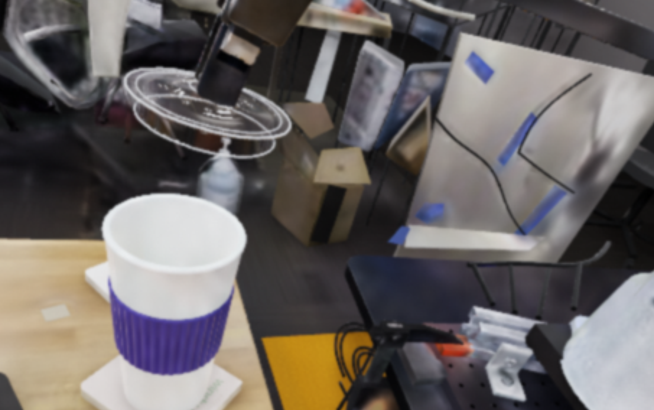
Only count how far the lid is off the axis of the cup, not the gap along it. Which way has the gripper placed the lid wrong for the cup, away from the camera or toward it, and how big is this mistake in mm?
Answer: Away from the camera, 12.3 mm.
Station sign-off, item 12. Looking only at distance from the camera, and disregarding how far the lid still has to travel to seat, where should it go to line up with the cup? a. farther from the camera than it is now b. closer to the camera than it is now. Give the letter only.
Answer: b
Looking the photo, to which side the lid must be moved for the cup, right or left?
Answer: Left
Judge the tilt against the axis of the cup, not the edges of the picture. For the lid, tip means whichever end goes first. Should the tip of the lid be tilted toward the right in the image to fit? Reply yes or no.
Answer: yes
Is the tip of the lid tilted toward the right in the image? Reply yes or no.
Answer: no
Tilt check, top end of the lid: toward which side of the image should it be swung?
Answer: Left
